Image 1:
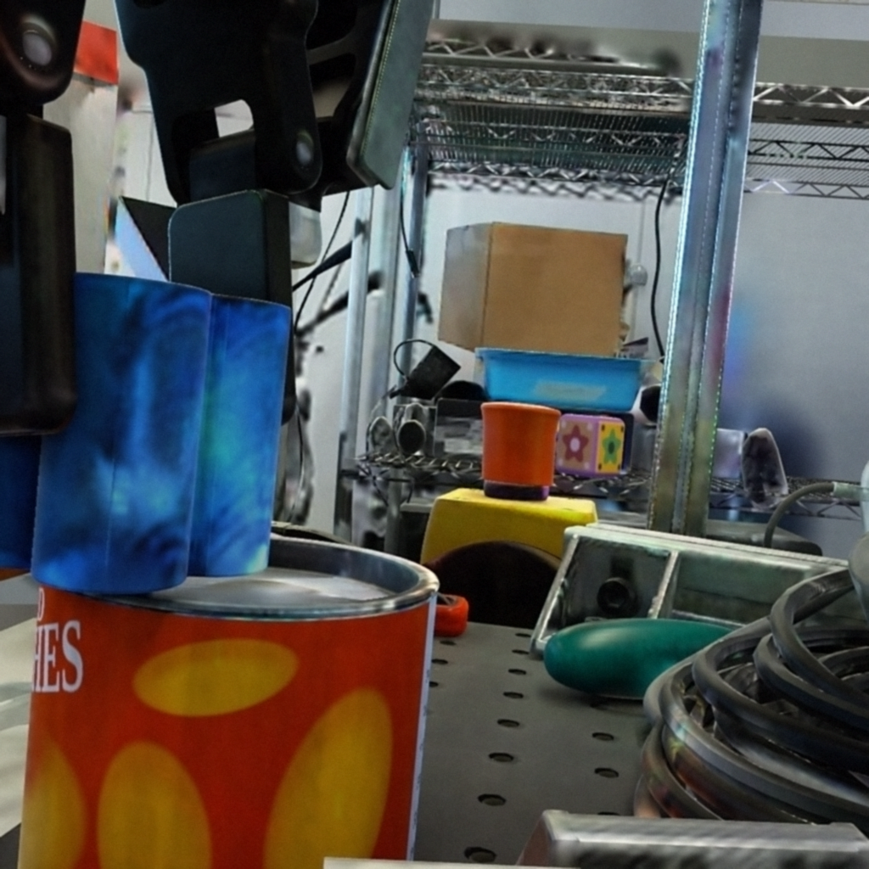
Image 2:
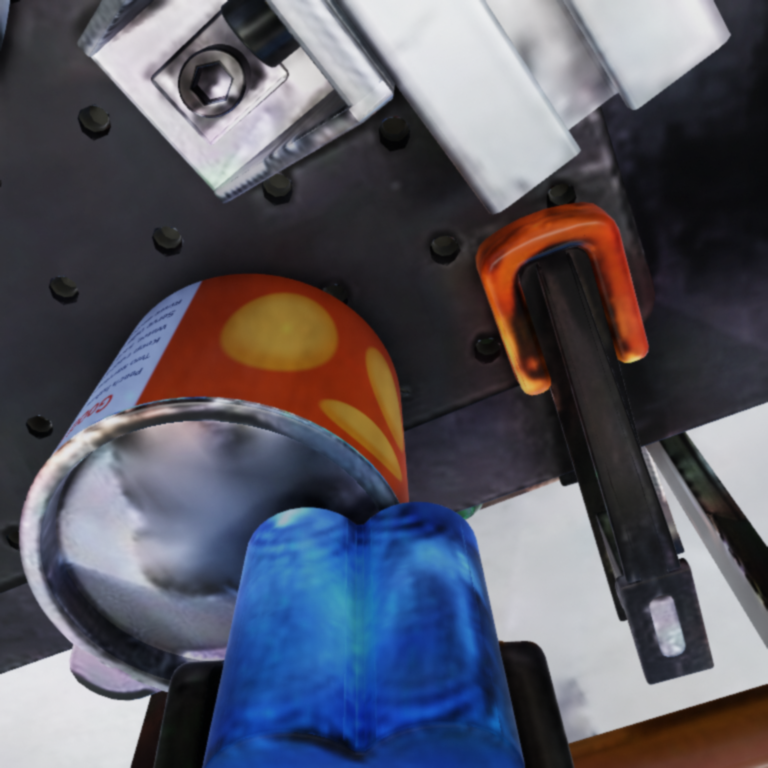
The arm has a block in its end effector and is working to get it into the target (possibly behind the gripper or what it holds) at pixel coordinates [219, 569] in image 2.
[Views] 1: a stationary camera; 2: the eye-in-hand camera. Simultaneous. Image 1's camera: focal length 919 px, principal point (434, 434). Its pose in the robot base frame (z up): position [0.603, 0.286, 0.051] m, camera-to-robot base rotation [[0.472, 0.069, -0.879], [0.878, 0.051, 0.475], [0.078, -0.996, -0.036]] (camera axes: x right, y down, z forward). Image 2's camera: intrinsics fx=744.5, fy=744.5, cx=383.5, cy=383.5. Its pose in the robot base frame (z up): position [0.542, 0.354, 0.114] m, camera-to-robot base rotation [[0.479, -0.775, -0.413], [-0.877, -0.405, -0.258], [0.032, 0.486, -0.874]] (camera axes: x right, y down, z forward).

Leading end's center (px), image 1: (118, 559)
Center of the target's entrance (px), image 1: (248, 565)
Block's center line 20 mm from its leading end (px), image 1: (129, 425)
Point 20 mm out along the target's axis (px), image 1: (256, 447)
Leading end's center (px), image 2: (365, 593)
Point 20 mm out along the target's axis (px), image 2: (197, 667)
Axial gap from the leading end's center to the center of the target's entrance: 3.0 mm
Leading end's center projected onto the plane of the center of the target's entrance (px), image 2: (365, 580)
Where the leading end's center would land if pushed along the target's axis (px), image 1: (116, 579)

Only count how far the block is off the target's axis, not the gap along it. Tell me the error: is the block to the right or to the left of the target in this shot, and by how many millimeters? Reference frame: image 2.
To the right, 24.2 millimeters

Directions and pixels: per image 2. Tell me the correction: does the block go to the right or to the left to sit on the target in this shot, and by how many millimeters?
To the left, 24.2 millimeters

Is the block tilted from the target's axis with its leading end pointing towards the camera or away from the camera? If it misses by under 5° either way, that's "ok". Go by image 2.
ok

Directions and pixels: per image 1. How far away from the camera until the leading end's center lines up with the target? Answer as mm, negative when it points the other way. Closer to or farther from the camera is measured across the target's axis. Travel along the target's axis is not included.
13.8

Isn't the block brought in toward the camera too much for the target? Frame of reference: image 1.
Yes
